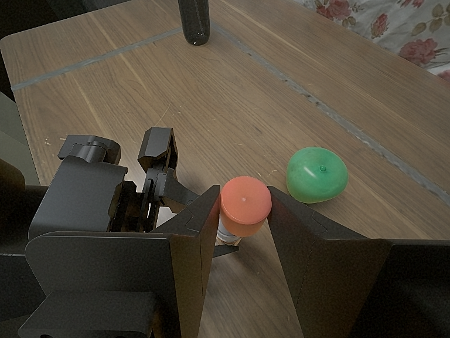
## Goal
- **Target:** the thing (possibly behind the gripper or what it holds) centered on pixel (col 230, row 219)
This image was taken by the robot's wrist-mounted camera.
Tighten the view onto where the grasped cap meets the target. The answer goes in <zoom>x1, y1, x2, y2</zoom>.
<zoom>200, 160, 300, 260</zoom>
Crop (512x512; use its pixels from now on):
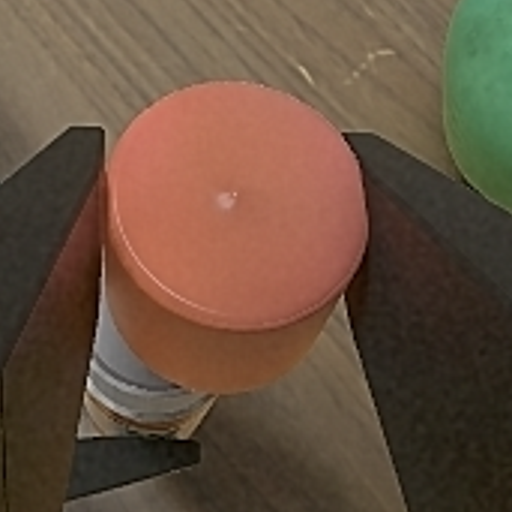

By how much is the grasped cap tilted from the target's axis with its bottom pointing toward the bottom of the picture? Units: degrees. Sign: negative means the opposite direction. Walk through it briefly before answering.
Bottom at [216, 277]
20 mm back along its center line: [232, 212]
If it were straight, that would be at [233, 230]
The difference has a component of 18.7 px toward the top of the picture
At about 9.47 px/mm, that's 18.7 / 9.47 = 2.0 mm
Its upper end leans asin(2.0 / 20) = 6° that way, so its bottom points toward the bottom of the picture
Final answer: 6

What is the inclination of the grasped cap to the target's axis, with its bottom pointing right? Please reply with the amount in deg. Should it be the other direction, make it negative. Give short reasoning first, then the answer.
Bottom at [216, 277]
20 mm back along its center line: [232, 212]
If it were straight, that would be at [233, 230]
The difference has a component of 0.1 px left
At about 9.65 px/mm, that's 0.1 / 9.65 = 0.0 mm
Its upper end leans asin(0.0 / 20) = 0° that way
Final answer: 0

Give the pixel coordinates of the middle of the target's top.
[157, 304]

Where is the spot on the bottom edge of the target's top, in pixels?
[158, 399]

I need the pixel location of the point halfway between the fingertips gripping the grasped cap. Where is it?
[199, 172]

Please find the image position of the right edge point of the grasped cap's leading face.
[328, 277]

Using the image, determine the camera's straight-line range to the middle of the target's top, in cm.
13.6 cm

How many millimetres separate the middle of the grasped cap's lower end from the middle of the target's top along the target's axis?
Unclear when looking along the axis: roughly 10 to 24 mm. A look from the side would help.

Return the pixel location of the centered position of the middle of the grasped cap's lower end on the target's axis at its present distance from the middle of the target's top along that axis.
[162, 273]

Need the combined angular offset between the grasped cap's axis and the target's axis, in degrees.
6°
